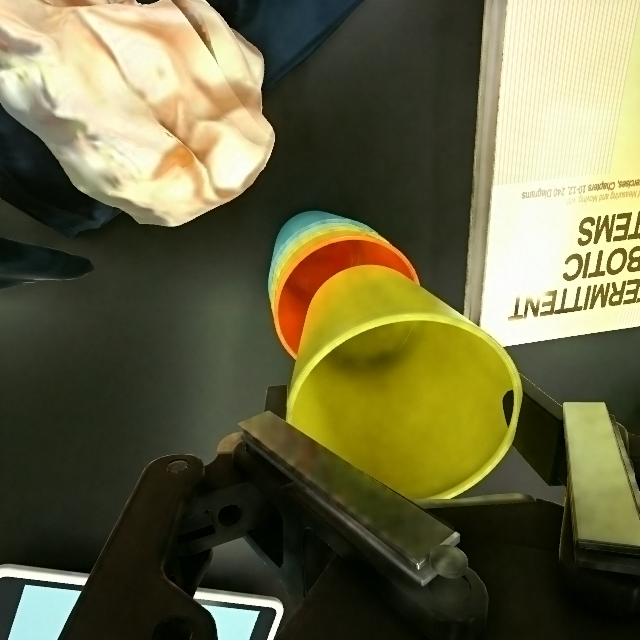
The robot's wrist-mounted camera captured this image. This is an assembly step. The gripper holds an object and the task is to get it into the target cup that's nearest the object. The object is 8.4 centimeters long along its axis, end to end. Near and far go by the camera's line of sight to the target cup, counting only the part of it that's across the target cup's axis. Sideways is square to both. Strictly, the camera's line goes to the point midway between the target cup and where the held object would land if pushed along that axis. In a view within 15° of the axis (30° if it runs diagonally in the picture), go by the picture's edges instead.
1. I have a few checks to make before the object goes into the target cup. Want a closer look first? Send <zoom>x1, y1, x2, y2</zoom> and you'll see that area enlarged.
<zoom>210, 210, 500, 500</zoom>
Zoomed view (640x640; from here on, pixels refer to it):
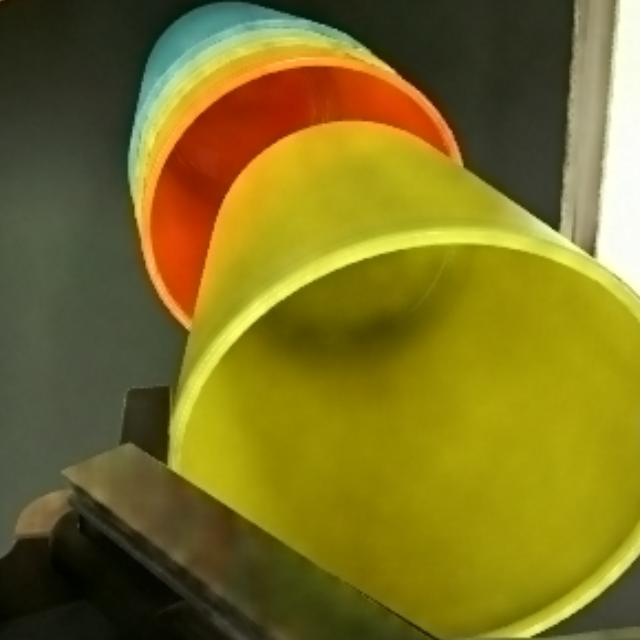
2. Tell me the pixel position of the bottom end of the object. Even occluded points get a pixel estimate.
[340, 237]
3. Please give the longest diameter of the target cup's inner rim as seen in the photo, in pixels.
317
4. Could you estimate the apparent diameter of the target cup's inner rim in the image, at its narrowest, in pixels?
280
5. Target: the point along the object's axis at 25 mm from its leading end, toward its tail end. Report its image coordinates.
[360, 289]
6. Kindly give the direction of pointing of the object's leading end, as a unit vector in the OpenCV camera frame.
[-0.07, -0.41, 0.91]
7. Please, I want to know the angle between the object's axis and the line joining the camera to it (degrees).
26
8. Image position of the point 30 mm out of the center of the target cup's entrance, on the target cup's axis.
[340, 276]
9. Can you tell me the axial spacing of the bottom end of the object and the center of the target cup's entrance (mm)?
13
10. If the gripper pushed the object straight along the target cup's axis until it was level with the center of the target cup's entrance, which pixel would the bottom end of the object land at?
[325, 214]
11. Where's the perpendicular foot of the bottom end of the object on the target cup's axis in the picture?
[321, 244]
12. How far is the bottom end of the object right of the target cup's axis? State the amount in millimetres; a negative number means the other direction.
4
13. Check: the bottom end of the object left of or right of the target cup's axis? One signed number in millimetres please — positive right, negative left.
4
